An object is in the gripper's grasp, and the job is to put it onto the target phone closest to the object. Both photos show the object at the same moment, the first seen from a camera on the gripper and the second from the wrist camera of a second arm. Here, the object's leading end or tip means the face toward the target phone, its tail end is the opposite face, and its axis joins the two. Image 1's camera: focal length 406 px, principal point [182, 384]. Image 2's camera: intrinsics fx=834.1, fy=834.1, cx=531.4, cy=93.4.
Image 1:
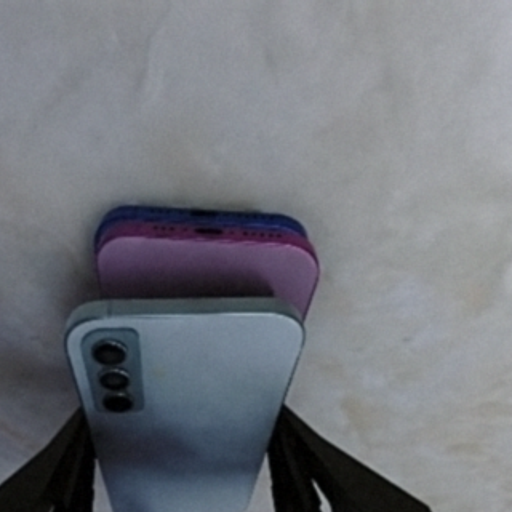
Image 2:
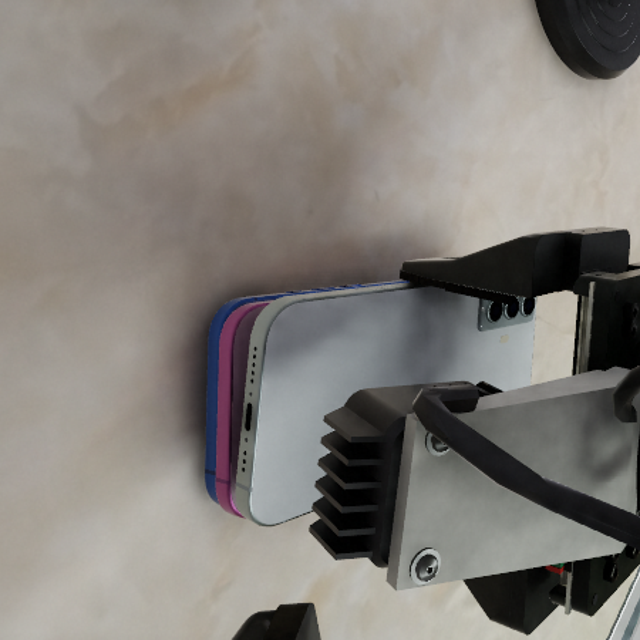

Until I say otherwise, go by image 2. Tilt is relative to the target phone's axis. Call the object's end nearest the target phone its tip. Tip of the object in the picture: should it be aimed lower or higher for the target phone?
lower
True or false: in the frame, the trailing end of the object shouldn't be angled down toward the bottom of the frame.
True
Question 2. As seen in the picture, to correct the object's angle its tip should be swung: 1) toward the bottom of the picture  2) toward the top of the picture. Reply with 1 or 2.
1
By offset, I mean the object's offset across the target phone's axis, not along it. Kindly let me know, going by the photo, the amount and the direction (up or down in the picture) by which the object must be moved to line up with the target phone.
Down, 3 mm
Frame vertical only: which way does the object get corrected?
Toward the bottom
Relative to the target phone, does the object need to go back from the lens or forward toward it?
Back from the lens, 9 mm.
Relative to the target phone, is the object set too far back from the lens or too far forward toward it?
Too far forward toward the lens, 9 mm.
